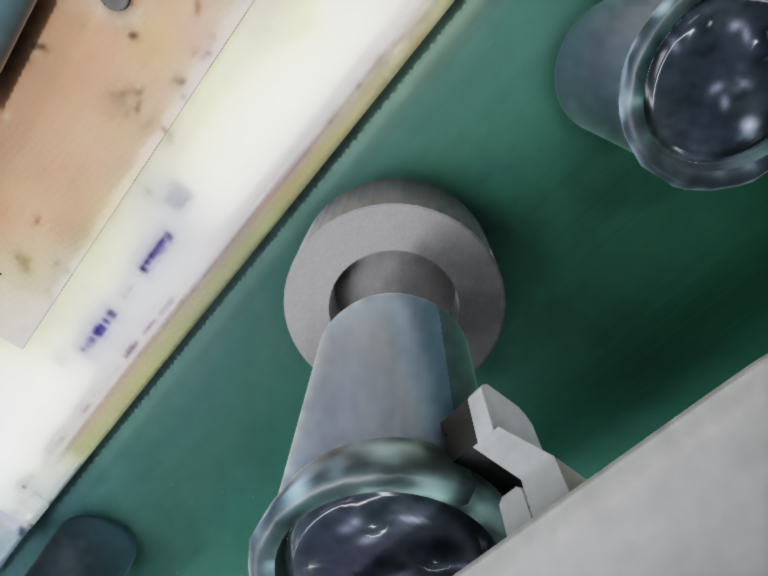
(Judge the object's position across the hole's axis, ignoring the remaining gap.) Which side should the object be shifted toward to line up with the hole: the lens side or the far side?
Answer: the far side
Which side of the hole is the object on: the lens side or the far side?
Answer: the lens side
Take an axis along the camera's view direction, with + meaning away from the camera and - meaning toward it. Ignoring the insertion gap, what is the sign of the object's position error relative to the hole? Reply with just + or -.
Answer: -
